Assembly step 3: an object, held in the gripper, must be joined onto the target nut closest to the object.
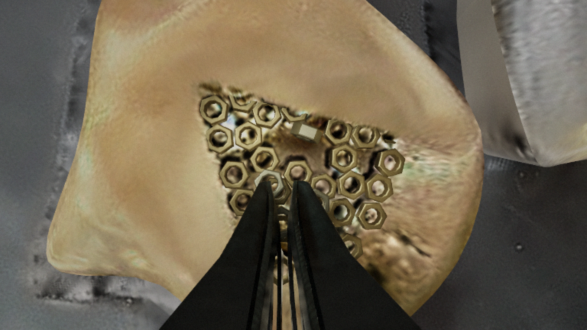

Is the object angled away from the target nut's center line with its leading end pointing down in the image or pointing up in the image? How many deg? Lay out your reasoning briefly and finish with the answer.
Leading end at [281, 221]
10 mm back along its center line: [281, 226]
If it were straight, that would be at [283, 226]
The difference has a component of 0.1 px up in the image
At about 3.84 px/mm, that's 0.1 / 3.84 = 0.0 mm
Its rear end leans asin(0.0 / 10) = 0° that way
So: 0°
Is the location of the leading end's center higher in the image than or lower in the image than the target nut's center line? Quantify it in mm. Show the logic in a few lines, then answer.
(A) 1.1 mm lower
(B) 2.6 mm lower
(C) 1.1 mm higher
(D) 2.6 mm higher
Leading end at [281, 221], target nut at [282, 229]
Gap along the axis ≈ 1.8 mm
Pushed straight on, it lands at [281, 220]
Its miss has a component of 8.7 px up in the image
Scale that way ≈ 3.4 px/mm
Offset = 8.7 / 3.4 = 2.6 mm
So: D
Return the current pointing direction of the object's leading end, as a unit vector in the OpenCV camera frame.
[-0.03, 0.03, 1.00]
